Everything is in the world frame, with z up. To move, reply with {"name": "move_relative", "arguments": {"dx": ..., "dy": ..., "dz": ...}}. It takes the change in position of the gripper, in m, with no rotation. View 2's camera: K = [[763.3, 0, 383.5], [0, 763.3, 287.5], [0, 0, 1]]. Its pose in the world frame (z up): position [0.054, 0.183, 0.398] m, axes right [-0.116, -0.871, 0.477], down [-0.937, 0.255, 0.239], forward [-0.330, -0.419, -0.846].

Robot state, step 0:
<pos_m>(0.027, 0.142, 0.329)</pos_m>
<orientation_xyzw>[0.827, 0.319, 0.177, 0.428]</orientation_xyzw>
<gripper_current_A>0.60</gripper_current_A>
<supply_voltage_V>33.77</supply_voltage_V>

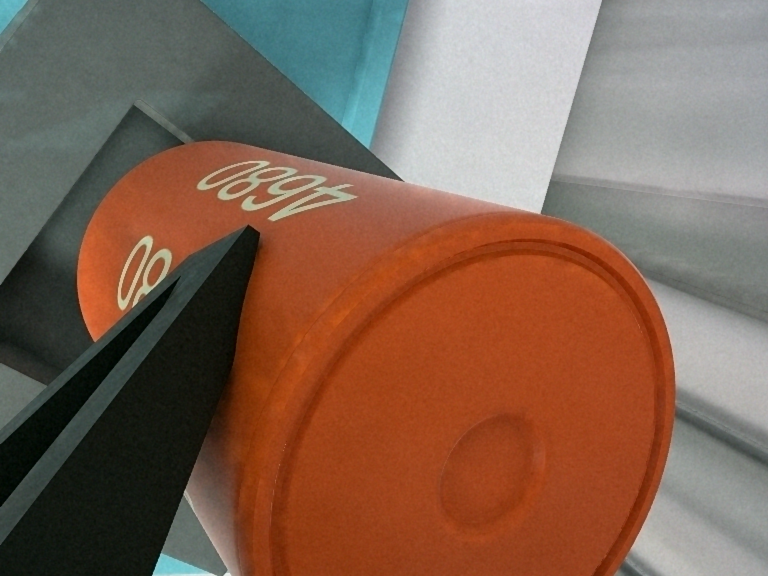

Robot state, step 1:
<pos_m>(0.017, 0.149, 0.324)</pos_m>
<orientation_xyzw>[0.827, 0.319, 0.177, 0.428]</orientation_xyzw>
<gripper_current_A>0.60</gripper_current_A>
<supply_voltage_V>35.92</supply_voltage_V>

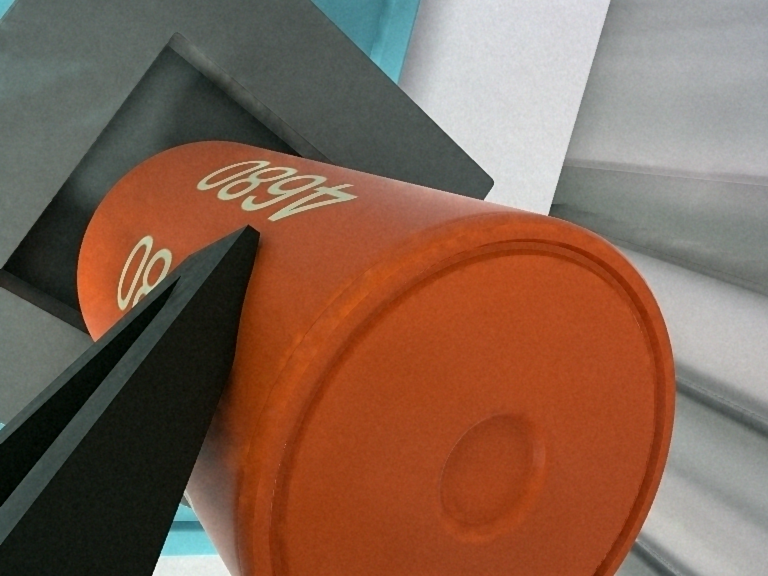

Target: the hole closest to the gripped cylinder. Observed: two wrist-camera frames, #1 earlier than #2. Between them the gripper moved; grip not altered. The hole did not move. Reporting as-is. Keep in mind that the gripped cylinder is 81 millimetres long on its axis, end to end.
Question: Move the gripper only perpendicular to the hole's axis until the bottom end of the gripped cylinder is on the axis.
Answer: {"name": "move_relative", "arguments": {"dx": 0.006, "dy": -0.001, "dz": 0.000}}
